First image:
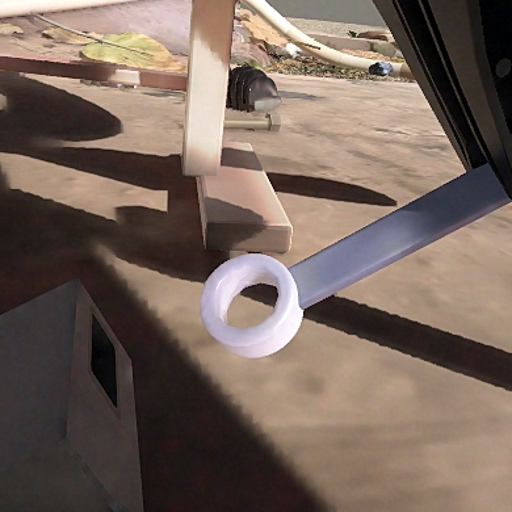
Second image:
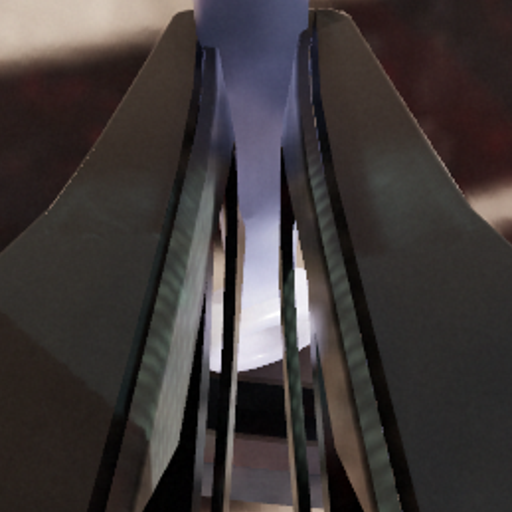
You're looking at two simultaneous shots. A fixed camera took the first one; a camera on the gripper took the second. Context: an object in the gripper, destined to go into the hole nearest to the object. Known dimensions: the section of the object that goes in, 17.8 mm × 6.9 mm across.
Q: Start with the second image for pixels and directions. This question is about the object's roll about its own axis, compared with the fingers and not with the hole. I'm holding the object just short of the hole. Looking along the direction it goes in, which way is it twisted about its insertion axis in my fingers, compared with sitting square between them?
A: Counterclockwise

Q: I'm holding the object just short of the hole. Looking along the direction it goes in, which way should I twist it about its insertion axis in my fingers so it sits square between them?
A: Clockwise

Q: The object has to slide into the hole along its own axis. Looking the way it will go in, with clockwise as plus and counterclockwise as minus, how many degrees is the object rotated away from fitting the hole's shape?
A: -29°

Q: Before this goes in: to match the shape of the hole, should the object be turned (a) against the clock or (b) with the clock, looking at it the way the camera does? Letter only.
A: b

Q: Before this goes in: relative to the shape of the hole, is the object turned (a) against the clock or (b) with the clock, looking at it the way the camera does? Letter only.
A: a

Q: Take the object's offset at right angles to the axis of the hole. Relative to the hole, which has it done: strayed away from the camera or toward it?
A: away

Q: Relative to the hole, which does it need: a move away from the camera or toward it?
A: toward

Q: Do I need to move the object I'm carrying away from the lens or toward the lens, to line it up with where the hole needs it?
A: I need to move it toward the lens.
